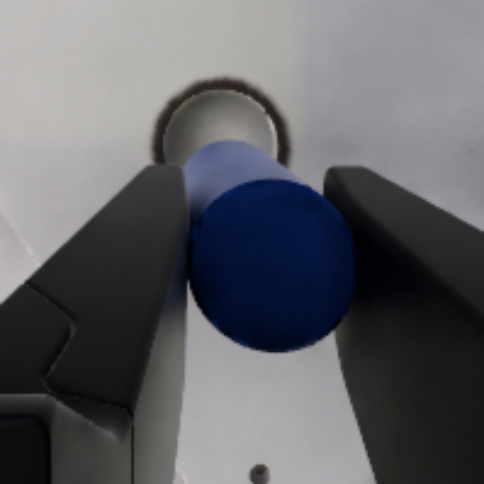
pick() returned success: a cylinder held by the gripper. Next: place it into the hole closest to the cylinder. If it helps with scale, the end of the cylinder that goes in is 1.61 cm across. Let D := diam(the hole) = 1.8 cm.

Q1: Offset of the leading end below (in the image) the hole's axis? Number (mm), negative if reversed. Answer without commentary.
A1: 6
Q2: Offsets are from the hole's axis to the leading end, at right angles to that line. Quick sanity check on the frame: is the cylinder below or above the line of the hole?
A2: Below
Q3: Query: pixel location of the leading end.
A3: [231, 196]
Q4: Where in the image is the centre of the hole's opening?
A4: [220, 147]
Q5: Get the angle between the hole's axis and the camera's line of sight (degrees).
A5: 6 degrees
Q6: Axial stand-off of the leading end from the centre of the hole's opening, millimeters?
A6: Hard to tell from nearly end-on: probably 12 to 28 mm. A look from the side would help.
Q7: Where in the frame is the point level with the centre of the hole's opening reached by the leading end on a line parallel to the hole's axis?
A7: [224, 183]
